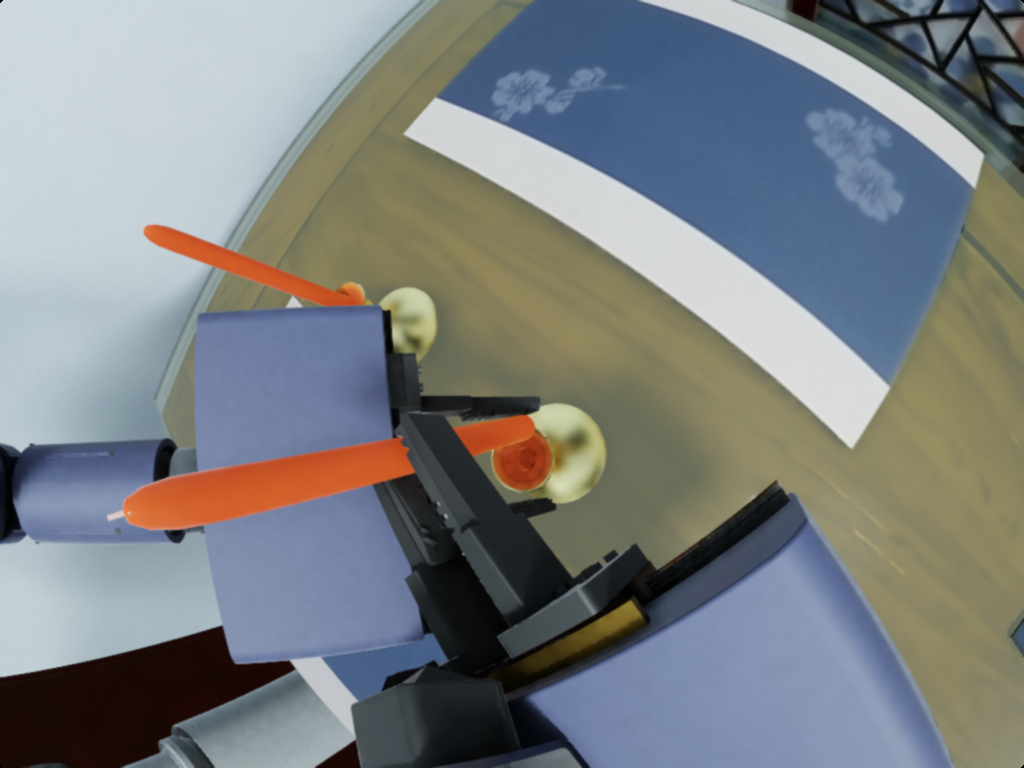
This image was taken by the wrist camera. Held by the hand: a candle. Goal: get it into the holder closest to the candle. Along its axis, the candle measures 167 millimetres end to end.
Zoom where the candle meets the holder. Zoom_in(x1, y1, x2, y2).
zoom_in(470, 320, 670, 520)
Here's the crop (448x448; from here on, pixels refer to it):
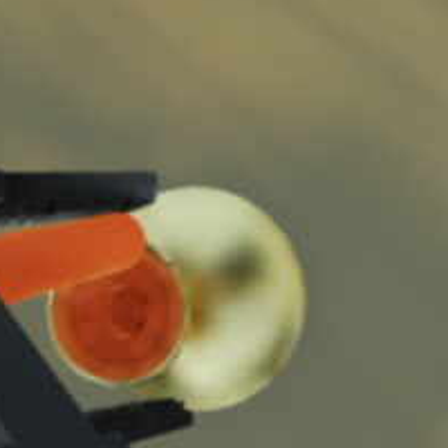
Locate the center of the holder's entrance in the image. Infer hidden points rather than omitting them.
(115, 312)
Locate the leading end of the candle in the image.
(121, 240)
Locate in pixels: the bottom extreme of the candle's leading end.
(124, 268)
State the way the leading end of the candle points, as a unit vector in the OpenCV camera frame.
[0.45, -0.02, 0.89]
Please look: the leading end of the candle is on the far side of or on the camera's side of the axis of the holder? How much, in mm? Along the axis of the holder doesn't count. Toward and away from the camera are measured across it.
11.1 mm to the camera's side
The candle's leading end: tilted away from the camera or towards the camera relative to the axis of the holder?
towards
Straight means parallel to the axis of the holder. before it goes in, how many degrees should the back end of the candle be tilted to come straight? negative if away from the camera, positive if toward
+7°
